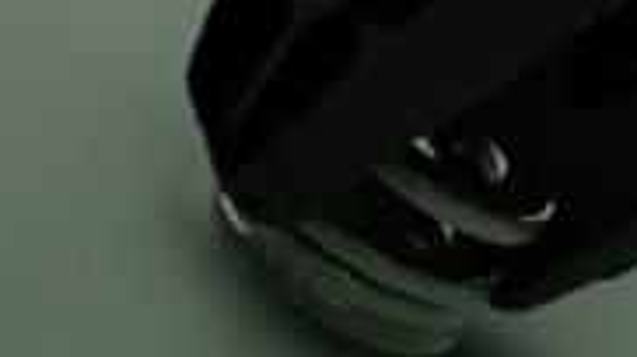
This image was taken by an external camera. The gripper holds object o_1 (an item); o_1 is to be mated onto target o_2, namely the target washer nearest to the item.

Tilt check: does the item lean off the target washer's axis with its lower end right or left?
left

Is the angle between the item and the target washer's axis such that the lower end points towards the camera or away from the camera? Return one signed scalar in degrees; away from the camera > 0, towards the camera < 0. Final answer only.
3

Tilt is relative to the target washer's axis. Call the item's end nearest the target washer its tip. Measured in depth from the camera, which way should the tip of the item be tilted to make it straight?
Toward the camera

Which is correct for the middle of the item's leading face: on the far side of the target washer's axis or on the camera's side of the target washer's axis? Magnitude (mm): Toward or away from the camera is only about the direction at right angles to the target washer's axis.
0.5 mm to the camera's side

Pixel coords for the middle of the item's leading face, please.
(421, 144)

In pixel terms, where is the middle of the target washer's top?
(381, 194)

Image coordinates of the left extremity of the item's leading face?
(304, 54)

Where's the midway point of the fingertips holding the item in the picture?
(356, 202)

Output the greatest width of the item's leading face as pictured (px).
294

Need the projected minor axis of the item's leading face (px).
104

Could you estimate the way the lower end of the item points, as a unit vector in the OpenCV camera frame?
[-0.56, 0.70, 0.44]

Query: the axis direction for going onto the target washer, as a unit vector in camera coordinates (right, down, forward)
[-0.51, 0.77, 0.39]

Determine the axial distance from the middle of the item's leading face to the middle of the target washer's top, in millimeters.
4.7

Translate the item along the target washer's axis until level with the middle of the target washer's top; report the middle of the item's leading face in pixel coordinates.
(385, 200)
